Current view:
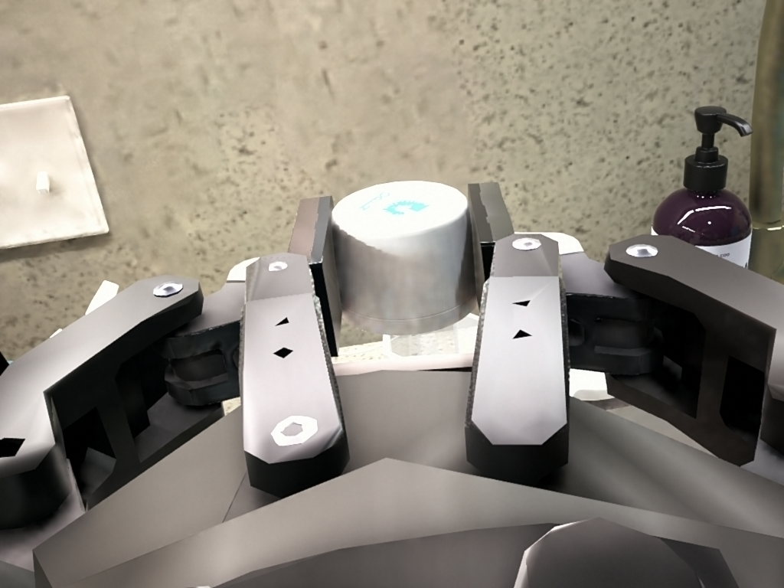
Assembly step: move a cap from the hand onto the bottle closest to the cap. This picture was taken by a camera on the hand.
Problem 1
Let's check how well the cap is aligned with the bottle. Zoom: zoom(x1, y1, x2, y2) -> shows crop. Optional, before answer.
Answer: zoom(260, 200, 570, 510)
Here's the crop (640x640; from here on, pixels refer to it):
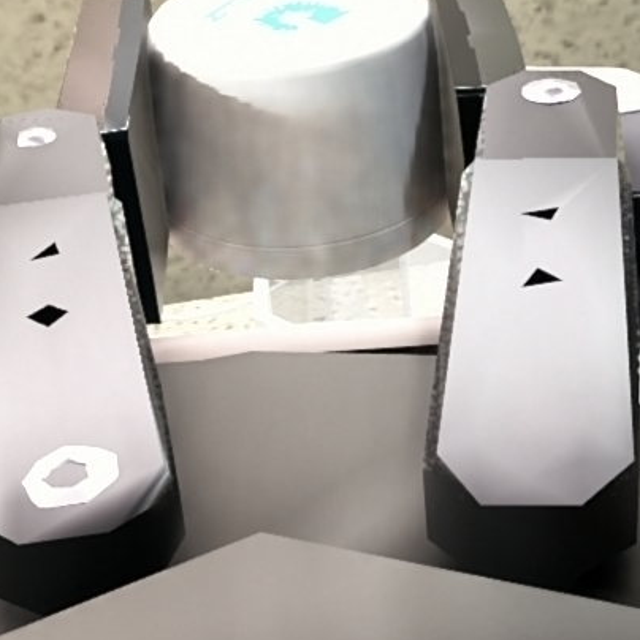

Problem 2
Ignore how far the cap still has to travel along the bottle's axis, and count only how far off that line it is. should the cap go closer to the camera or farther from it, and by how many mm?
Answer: closer to the camera, 1.8 mm

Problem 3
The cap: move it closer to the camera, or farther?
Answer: Closer
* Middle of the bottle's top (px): [366, 282]
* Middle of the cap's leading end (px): [306, 204]
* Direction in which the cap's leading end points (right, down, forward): [0.10, 0.87, 0.48]
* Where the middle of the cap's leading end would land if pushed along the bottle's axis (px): [314, 279]
